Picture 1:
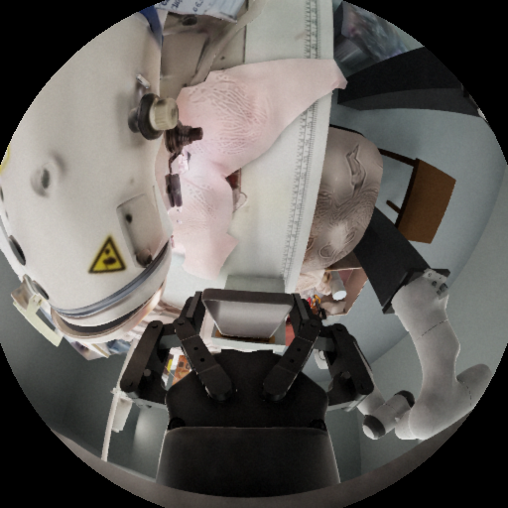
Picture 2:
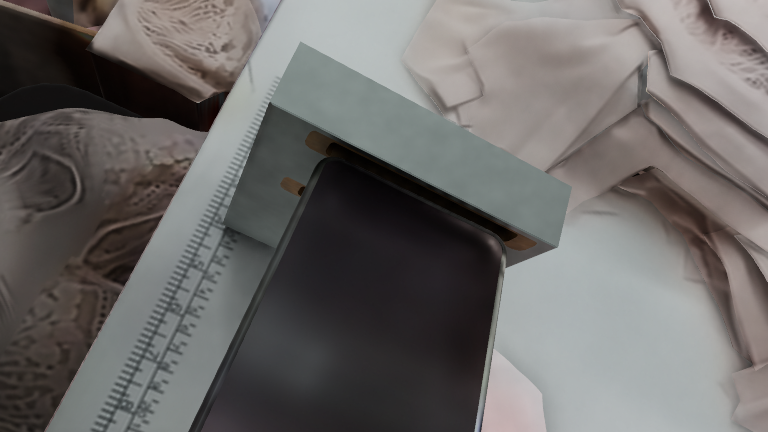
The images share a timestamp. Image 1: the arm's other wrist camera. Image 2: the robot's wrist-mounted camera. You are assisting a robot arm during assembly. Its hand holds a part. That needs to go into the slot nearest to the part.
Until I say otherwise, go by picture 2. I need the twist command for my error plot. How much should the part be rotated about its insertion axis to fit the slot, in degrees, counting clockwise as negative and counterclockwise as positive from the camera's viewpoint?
-3°

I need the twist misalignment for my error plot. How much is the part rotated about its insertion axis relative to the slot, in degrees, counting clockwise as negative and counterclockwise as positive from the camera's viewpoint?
3°

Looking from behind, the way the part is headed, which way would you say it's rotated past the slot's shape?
Counterclockwise.

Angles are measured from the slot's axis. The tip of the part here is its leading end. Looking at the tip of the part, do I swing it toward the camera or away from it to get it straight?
Toward

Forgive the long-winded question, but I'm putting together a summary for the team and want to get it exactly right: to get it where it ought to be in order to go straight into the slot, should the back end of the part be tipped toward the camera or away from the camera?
Away

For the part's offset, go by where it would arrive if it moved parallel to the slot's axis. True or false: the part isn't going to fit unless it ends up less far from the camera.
True

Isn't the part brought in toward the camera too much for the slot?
No

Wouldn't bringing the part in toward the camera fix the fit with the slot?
Yes

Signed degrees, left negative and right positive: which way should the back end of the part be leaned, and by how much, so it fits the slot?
-2°

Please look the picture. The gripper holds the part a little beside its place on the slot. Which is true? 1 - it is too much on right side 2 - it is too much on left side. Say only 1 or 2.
2

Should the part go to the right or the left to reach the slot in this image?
The right
